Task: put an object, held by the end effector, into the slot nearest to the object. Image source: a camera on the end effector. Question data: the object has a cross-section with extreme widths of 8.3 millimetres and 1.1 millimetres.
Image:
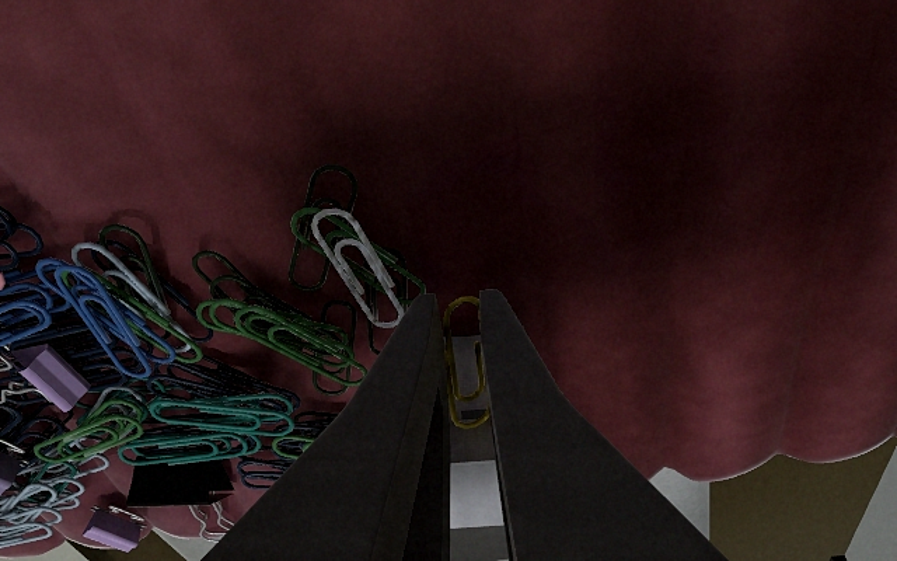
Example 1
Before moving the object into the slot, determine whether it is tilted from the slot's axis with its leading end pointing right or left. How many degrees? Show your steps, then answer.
Leading end at (474, 426)
20 mm back along its center line: (464, 344)
If it were straight, that would be at (466, 351)
The difference has a component of 1.6 px left
At about 6.08 px/mm, that's 1.6 / 6.08 = 0.3 mm
Its tail end leans asin(0.3 / 20) = 1° that way, so its leading end points right
Final answer: 1 deg right

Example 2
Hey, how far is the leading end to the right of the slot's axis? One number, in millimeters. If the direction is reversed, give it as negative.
-1.9

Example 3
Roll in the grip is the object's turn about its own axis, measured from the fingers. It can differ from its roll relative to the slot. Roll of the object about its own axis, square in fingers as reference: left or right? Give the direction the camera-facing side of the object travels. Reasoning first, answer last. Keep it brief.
Across its leading end, its midline runs from (460, 431) to (489, 420)
Square in the fingers, that would run from (459, 427) to (490, 425)
So it's rolled about 22° right
Final answer: Right

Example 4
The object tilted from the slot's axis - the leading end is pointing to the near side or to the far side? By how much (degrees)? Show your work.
If it were straight, the object would be seen about 37° from end-on
It's seen about 42° from end-on
Its tail end leans 42 - 37 = 5° to the far side, so its leading end points to the near side
Final answer: 5 deg to the near side

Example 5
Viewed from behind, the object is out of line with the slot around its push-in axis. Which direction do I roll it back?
Clockwise

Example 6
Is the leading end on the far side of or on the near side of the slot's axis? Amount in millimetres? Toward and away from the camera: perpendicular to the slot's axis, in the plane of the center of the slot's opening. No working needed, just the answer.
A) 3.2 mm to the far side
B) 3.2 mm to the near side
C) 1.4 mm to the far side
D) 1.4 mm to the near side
B

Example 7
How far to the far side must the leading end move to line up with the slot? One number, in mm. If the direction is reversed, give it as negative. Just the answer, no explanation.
3.2

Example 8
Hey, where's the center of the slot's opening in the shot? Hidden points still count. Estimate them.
(483, 413)

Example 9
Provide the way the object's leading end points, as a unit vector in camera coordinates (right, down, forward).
[0.11, 0.81, 0.57]

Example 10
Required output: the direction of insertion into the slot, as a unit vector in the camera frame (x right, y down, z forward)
[0.10, 0.76, 0.65]

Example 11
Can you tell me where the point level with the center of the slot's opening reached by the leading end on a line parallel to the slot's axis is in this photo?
(475, 428)

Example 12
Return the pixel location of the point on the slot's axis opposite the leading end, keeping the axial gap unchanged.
(483, 411)
